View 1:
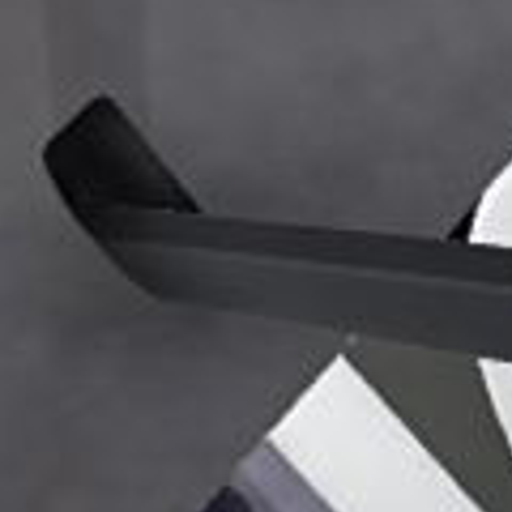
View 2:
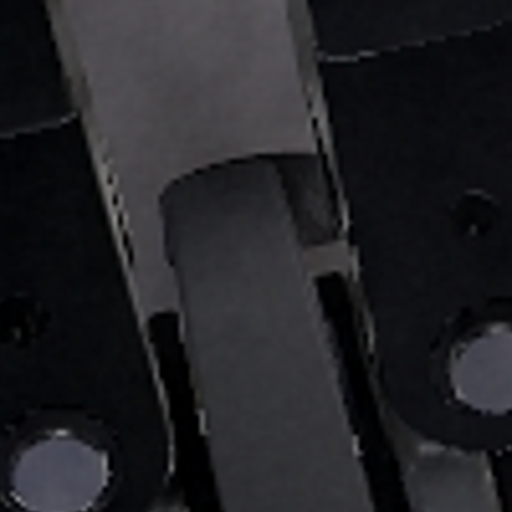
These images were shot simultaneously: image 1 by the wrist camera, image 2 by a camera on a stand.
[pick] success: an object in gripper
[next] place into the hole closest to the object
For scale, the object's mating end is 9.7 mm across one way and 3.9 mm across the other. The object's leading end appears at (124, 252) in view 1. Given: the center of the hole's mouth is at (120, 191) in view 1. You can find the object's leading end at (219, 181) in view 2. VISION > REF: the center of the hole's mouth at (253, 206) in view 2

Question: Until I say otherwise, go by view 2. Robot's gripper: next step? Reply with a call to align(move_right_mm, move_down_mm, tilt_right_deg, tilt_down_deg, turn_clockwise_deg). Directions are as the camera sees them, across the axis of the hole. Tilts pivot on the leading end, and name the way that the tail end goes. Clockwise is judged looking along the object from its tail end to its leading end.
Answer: align(3.2, 3.2, 7, -8, 9)
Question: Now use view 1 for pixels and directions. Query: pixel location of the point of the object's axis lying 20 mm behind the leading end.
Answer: (297, 279)
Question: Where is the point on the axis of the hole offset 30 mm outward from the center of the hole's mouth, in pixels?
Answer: (320, 216)
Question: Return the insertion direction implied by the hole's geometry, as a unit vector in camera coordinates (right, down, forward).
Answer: [-0.60, 0.04, 0.80]
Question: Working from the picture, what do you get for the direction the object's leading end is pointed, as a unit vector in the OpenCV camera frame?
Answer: [-0.74, 0.00, 0.68]
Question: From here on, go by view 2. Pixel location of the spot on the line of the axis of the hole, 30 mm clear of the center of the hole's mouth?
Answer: (362, 366)
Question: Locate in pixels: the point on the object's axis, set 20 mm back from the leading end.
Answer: (252, 320)
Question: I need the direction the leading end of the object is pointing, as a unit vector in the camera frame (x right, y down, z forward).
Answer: [-0.09, -0.53, 0.84]
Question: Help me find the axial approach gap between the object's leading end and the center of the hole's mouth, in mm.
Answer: 2.3 mm
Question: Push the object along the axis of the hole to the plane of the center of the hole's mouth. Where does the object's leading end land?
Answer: (212, 170)
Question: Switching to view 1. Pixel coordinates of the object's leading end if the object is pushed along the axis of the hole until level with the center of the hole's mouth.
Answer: (111, 250)
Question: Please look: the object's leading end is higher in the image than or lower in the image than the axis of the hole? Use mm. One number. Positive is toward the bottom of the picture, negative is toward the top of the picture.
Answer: 4.5
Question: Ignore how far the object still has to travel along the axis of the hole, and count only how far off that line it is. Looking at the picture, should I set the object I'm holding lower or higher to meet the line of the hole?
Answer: higher
